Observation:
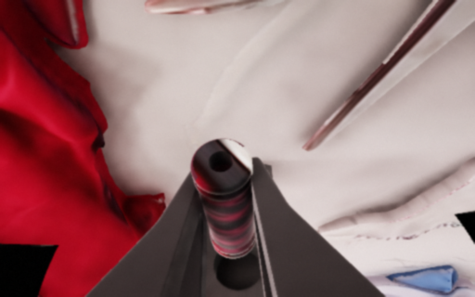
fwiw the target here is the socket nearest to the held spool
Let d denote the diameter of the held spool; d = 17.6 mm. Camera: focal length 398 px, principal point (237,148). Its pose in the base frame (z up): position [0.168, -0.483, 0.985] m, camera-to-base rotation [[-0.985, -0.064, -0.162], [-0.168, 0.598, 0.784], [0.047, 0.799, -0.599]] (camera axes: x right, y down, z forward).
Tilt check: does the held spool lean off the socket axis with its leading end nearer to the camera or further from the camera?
Further
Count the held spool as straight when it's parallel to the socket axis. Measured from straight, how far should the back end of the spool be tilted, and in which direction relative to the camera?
2°, away from the camera
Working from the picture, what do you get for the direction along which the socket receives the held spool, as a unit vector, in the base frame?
[-0.24, 0.97, 0.00]
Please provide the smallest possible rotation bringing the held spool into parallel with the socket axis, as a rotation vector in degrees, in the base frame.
[2, 0, 0]
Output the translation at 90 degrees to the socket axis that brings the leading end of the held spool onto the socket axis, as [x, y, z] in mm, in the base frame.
[-0.5, -0.1, 5.5]
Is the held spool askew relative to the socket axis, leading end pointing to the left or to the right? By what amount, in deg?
0°
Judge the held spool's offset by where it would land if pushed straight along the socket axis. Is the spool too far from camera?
Yes
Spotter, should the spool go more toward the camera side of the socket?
Yes
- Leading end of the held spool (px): (233,237)
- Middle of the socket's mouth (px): (238,264)
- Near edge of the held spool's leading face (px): (237,258)
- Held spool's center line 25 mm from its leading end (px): (228,208)
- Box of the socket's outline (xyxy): [213, 241, 263, 290]
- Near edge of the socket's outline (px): (243,289)
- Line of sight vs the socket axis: 21°
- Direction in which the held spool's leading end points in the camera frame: [0.06, 0.57, 0.82]
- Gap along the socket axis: 14.9 mm
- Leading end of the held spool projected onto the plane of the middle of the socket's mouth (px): (236,252)
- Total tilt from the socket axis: 2°
